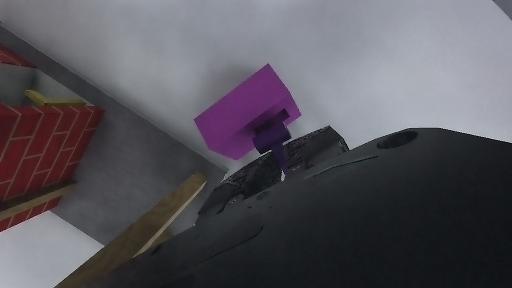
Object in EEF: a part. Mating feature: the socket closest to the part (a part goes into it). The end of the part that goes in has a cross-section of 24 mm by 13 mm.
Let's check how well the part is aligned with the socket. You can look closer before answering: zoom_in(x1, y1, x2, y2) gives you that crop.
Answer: zoom_in(210, 60, 320, 170)
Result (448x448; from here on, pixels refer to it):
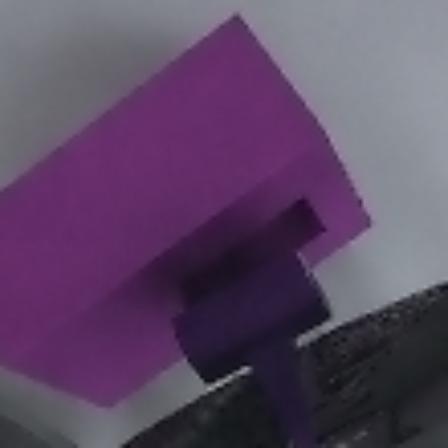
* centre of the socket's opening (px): (248, 261)
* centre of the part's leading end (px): (234, 284)
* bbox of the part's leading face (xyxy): [168, 247, 299, 319]
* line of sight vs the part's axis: 85°
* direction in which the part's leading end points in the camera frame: [-0.48, -0.87, 0.06]
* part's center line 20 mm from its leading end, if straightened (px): (296, 380)
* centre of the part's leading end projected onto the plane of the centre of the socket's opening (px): (219, 261)

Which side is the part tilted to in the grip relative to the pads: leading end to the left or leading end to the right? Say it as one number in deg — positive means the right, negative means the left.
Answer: 0

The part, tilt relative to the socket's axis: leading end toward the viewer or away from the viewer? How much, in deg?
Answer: toward, 18°

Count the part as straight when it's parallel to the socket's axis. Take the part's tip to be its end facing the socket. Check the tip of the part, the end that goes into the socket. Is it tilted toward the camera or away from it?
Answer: Toward the camera

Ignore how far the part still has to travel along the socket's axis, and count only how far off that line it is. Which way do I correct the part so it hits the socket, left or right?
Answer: right

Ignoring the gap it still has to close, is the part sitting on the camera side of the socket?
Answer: Yes

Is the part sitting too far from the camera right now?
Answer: No

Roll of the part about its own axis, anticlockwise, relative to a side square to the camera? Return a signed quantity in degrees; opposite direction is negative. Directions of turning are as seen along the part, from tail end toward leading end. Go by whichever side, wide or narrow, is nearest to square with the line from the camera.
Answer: 8
